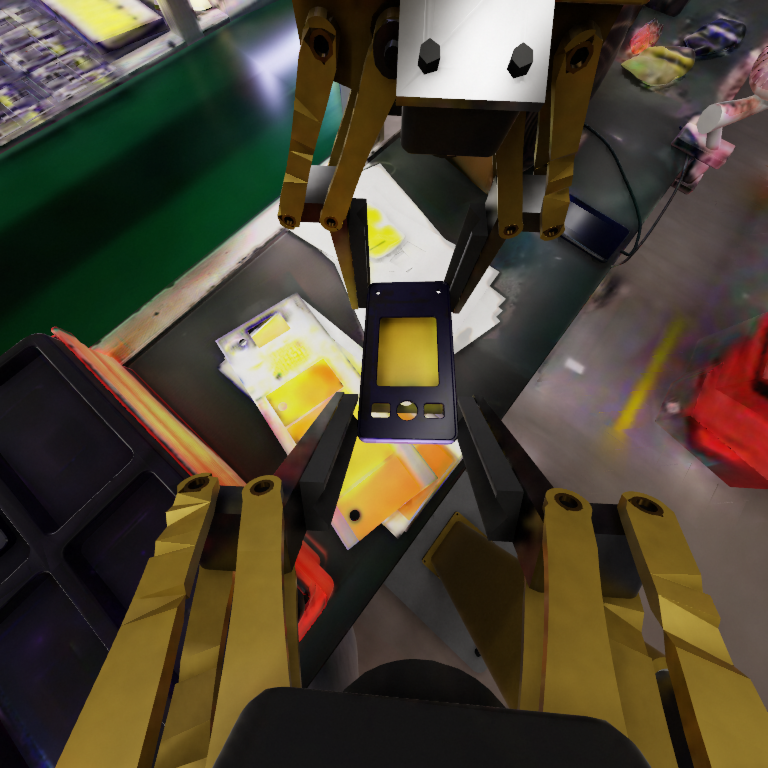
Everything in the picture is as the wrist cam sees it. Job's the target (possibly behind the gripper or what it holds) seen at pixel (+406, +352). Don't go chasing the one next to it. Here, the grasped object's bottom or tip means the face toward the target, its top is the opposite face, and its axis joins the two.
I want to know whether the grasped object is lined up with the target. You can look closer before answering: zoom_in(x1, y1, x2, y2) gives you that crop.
zoom_in(270, 240, 580, 550)
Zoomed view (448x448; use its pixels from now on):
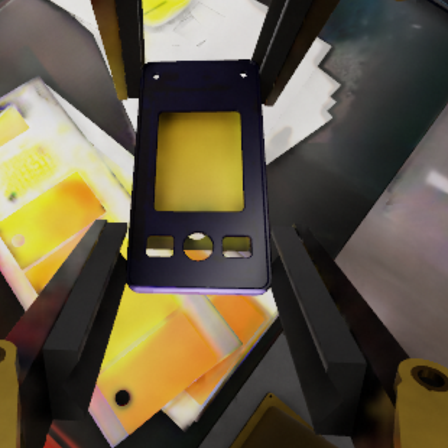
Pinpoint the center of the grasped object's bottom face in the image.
[198, 169]
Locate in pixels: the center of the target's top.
[196, 162]
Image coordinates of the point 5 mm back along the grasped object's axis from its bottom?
[198, 163]
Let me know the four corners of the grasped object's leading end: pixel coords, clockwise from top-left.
[143, 69], [257, 68], [270, 297], [126, 293]
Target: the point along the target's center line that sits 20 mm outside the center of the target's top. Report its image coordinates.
[200, 142]
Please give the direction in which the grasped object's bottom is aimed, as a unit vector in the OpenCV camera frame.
[0.07, 0.38, 0.92]
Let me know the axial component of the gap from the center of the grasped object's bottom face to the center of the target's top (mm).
11.6 mm
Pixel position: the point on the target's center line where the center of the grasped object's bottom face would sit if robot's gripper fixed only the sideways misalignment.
[199, 151]
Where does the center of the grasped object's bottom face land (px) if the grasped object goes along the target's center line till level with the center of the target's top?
[196, 179]
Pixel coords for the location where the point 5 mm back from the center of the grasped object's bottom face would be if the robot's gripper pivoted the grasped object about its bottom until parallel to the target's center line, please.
[199, 164]
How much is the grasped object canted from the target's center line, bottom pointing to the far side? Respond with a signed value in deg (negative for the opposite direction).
-4.4
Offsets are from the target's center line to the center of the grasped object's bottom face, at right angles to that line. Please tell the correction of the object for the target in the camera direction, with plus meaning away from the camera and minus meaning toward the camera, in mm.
+7.9 mm
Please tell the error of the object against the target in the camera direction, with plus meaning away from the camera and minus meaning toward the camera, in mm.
-7.9 mm
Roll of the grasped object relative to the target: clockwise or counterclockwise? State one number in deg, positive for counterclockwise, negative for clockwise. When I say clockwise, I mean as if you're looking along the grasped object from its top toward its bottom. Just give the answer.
-0.4
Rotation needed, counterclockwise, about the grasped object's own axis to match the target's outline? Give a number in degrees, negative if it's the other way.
0.4
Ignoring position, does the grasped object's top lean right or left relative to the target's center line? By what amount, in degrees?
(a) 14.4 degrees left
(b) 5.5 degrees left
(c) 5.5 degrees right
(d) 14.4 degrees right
b
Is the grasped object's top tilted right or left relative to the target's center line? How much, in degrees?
Left, 5.5 degrees
